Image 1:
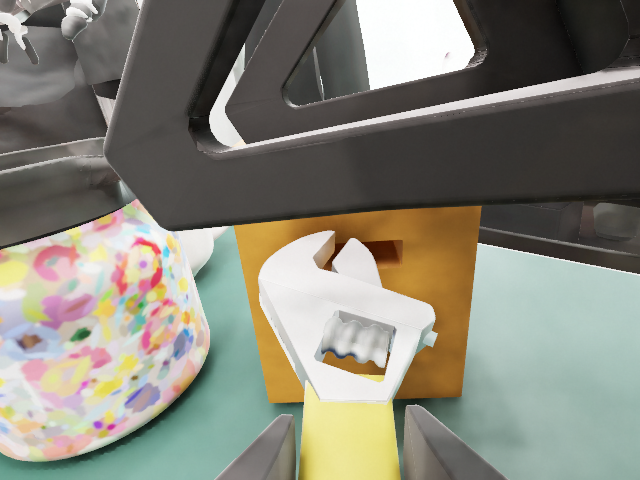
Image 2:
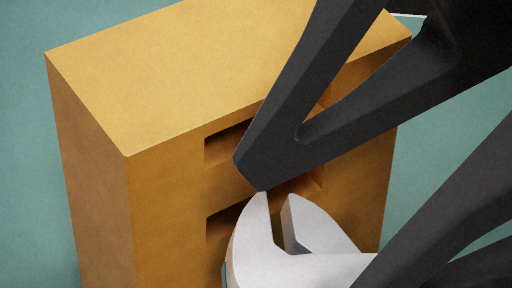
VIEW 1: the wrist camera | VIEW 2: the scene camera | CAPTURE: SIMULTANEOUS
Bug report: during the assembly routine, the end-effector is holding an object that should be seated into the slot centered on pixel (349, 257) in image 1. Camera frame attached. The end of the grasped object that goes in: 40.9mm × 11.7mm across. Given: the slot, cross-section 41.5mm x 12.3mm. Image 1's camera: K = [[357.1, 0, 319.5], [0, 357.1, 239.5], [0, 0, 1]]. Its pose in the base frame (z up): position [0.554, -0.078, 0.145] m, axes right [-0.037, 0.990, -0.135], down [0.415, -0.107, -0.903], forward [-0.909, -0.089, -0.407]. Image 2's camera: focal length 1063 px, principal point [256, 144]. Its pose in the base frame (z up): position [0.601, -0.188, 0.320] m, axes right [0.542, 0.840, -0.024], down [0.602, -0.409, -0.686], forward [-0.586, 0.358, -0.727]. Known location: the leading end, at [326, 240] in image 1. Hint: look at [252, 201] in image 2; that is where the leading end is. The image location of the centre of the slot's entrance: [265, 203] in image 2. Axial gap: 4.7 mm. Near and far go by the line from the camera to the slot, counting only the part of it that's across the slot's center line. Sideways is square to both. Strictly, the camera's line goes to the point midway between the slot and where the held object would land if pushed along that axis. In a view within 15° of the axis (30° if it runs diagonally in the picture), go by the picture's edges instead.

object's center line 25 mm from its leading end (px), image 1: [324, 289]
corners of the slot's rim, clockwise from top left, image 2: [205, 217], [324, 161], [322, 189], [205, 245]
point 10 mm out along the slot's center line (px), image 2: [284, 225]
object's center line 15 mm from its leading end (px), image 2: [279, 243]
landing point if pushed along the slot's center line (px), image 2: [243, 191]
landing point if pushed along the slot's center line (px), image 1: [327, 235]
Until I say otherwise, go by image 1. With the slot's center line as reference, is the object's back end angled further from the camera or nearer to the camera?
further
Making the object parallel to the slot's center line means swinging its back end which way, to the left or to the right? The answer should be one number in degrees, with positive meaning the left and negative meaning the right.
-1
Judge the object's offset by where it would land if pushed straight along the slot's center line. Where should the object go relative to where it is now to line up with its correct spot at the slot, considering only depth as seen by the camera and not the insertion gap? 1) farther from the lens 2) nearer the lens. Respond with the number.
1
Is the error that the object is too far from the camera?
No
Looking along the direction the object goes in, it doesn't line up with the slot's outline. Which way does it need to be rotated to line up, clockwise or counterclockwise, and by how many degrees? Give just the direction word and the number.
counterclockwise 6
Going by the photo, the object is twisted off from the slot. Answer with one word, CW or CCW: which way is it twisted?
CW
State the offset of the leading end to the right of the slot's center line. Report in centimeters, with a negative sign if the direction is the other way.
-0.8
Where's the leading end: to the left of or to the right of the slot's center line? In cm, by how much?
left, 0.8 cm
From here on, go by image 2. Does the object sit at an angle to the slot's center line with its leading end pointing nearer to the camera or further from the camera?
nearer
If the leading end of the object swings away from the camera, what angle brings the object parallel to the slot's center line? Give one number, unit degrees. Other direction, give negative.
11
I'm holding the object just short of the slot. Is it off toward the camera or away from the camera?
It's off toward the camera.
